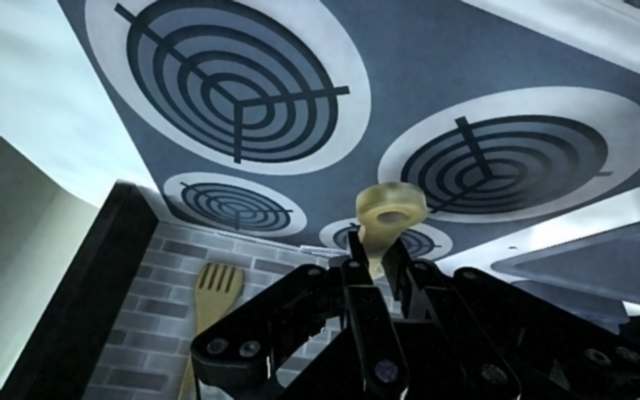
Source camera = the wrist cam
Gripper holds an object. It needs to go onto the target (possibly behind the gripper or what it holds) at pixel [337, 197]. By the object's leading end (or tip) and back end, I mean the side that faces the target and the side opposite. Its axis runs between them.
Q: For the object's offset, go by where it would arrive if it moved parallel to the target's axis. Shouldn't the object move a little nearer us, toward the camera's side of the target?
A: Yes

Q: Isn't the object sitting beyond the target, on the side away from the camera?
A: Yes

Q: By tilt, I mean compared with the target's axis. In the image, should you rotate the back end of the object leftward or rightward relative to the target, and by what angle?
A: Leftward, 7.1°

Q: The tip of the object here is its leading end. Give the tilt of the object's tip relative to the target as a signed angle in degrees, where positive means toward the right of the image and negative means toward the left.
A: -7.1°

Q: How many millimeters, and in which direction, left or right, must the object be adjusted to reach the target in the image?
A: 24.6 mm, left

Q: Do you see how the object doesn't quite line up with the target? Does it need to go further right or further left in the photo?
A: It needs to go further left.

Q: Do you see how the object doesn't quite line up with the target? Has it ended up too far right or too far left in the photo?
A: It's ended up too far right.
